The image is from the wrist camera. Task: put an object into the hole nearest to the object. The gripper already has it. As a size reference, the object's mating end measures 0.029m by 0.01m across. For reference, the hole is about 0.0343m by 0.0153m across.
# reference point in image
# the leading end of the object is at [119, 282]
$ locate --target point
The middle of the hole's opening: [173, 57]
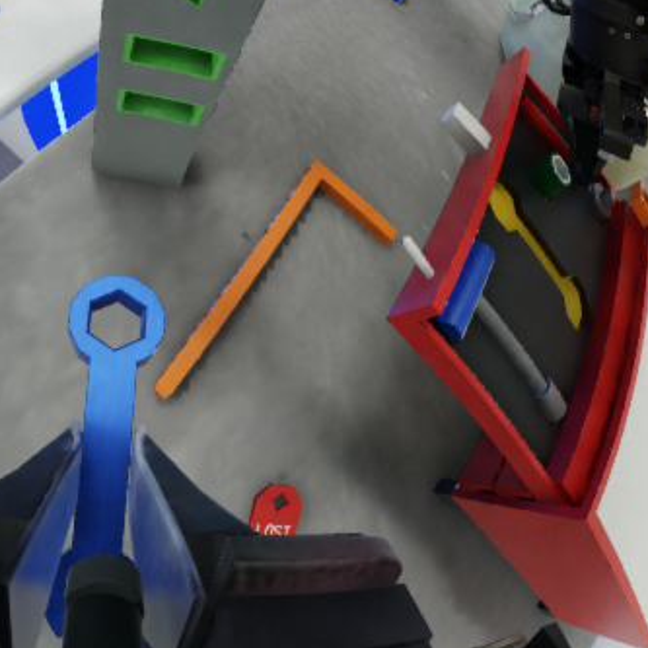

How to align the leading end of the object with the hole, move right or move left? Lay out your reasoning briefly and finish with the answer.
Leading end at [119, 282], hole at [173, 57]
Gap along the axis ≈ 96.6 mm
Pushed straight in, it lands at [158, 55]
Its miss has a component of 14.8 px left
Scale that way ≈ 2.51 px/mm
Offset = 14.8 / 2.51 = 5.9 mm
So: right
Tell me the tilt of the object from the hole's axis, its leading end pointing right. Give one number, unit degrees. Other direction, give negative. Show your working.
Leading end at [119, 282]
50 mm back along its center line: [106, 439]
If it were straight, that would be at [92, 437]
The difference has a component of 13.8 px right
At about 3.33 px/mm, that's 13.8 / 3.33 = 4.1 mm
Its back end leans asin(4.1 / 50) = 5° that way, so its leading end points left
So: -5
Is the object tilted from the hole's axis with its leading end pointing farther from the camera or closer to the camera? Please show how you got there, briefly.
If it were straight, the object would be seen about 75° from end-on
It's seen about 66° from end-on
Its back end leans 75 - 66 = 9° closer to the camera, so its leading end points farther from the camera
So: farther
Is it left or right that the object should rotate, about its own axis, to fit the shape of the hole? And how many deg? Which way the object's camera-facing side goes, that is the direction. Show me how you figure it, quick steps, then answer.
Across its leading end, its midline runs from [99, 280] to [139, 284]
Matched to the hole, that would run from [99, 279] to [139, 284]
So it's rolled about 2° left
So: right, 2°
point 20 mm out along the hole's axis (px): [167, 94]
